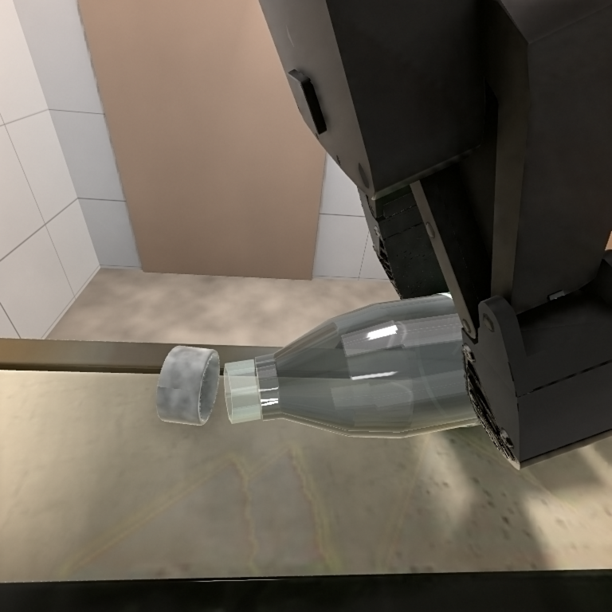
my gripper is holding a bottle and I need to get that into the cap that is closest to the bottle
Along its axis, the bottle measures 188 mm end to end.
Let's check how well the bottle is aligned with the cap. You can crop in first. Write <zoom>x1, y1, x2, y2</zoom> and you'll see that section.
<zoom>190, 290, 470, 570</zoom>
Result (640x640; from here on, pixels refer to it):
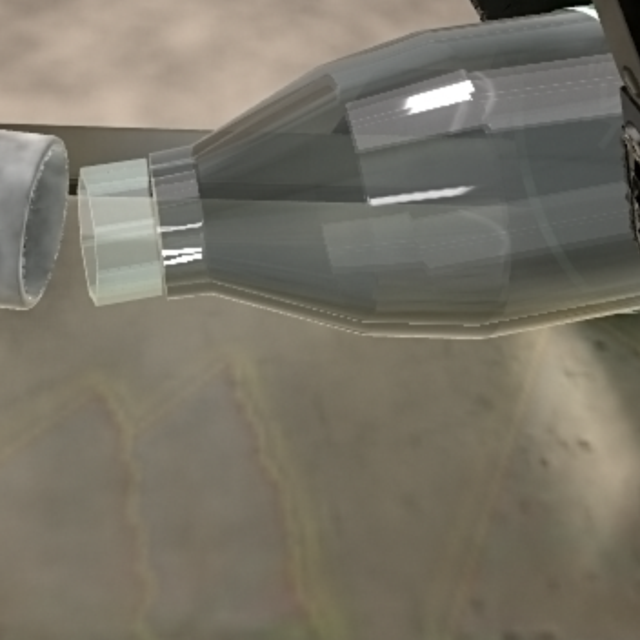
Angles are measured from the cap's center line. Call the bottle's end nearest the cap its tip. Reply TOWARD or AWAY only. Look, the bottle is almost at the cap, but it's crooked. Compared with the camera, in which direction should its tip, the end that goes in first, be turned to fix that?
AWAY
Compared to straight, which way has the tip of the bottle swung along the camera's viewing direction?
Toward the camera
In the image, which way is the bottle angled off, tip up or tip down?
Tip down
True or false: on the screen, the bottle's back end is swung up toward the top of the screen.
True
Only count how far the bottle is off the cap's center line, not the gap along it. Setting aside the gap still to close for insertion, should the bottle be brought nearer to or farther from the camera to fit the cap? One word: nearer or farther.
nearer
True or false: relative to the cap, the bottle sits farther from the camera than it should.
True
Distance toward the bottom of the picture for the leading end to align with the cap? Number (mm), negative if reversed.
-1.7
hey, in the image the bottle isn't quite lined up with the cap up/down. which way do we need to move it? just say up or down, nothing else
up
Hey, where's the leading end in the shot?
x=88, y=236
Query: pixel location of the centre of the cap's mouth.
x=46, y=221
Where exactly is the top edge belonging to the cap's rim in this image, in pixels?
x=59, y=147
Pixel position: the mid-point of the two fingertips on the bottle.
x=632, y=212
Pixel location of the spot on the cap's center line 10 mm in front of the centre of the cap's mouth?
x=104, y=228
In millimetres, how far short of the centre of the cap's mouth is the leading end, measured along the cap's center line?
6.9 mm
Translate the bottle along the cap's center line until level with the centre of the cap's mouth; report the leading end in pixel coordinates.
x=49, y=231
